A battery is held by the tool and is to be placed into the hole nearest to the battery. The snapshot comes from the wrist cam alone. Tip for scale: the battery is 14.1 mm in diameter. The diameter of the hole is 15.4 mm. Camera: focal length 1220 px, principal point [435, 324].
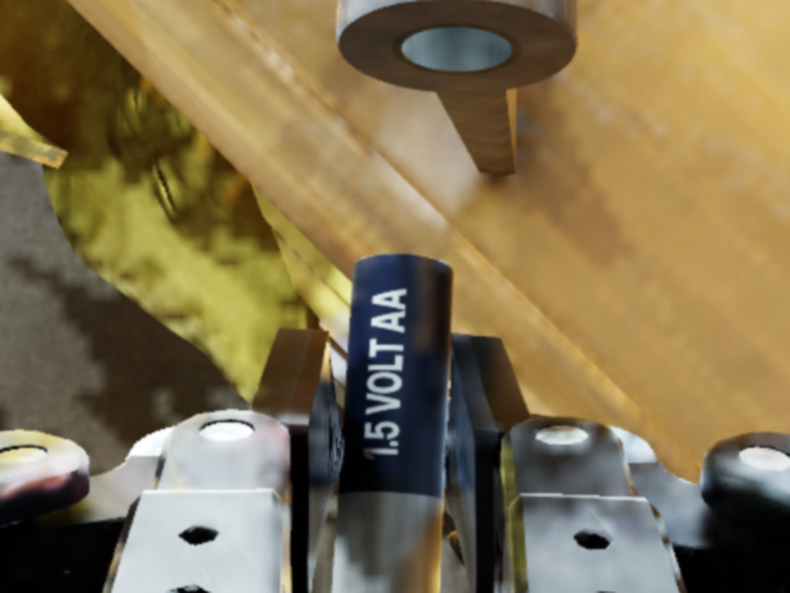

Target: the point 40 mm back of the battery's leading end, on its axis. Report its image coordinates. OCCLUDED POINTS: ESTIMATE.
[387, 556]

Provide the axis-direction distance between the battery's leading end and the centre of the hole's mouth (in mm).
30 mm

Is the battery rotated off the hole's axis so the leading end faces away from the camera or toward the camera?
away

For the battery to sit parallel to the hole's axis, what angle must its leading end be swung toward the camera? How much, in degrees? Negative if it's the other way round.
3.3

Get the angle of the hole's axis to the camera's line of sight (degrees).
67.1 deg

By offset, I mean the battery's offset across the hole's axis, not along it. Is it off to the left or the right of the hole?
left

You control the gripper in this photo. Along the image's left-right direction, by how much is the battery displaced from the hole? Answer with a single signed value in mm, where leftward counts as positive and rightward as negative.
+7 mm

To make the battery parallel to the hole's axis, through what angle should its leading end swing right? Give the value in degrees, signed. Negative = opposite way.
-1.2

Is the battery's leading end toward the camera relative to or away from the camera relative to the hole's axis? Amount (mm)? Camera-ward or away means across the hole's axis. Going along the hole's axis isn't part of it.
away, 6 mm

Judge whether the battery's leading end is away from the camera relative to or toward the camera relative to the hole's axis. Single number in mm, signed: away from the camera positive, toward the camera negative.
6

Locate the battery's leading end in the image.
[403, 265]

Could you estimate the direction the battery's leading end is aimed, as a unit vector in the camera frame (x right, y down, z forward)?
[0.05, -0.97, 0.23]

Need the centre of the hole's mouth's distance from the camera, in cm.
17.5 cm

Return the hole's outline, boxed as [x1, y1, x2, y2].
[402, 27, 511, 71]

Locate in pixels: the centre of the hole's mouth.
[456, 50]

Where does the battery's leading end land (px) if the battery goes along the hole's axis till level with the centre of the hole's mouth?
[409, 64]
